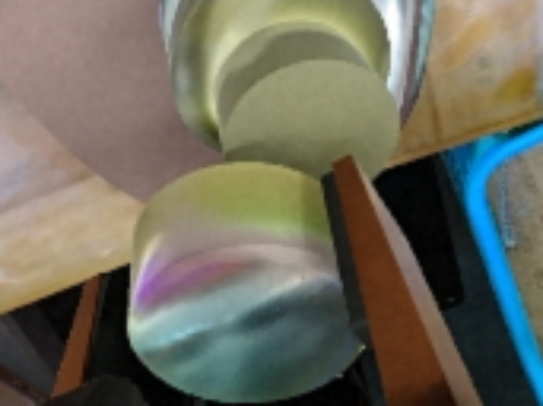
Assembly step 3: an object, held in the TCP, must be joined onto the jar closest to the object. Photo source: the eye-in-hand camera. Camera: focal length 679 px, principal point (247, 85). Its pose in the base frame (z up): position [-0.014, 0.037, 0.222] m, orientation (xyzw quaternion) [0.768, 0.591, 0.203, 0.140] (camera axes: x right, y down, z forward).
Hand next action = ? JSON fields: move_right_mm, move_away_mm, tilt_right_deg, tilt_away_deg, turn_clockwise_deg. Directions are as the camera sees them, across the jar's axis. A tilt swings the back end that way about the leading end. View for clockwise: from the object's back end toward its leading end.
{"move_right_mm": 20.9, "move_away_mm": -15.9, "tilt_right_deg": 6, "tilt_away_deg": -6, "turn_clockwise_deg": 0}
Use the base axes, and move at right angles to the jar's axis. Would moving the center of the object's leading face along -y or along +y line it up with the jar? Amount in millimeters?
+y, 20 mm
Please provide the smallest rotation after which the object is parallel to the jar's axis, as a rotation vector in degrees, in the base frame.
[-5, -6, 0]
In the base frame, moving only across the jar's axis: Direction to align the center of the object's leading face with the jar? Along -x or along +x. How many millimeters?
-x, 17 mm
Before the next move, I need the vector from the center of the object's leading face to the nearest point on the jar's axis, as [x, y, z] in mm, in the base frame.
[-16.9, 20.1, 0.0]
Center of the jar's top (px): (312, 138)
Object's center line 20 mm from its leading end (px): (252, 326)
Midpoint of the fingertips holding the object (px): (245, 264)
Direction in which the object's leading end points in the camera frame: [-0.08, -0.56, 0.82]
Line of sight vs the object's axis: 48 degrees
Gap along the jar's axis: 8 mm
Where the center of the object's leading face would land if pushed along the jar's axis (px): (239, 223)
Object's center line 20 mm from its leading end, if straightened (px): (259, 317)
